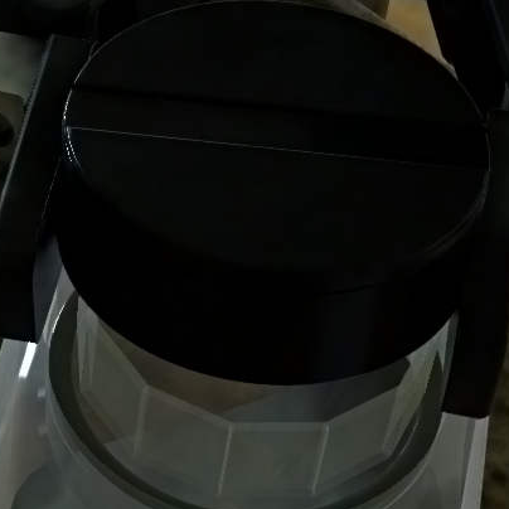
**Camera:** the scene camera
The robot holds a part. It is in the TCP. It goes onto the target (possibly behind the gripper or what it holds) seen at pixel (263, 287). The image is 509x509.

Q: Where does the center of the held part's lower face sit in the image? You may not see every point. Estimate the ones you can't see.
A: (263, 238)
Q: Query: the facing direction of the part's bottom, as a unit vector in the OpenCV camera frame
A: [-0.11, 0.74, 0.66]
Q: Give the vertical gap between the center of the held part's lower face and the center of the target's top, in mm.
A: 5 mm
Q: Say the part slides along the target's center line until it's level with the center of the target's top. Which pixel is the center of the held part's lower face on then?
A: (259, 264)
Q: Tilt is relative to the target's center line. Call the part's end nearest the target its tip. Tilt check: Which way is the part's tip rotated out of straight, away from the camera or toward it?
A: The tip is rotated 6° toward the camera.
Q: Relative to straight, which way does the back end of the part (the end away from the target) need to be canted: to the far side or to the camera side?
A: Camera side
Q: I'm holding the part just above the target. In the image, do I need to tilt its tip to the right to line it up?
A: No
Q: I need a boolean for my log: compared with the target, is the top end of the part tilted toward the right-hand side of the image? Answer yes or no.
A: no
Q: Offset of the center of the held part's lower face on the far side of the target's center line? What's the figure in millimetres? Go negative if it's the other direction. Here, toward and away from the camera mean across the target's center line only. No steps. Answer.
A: +4
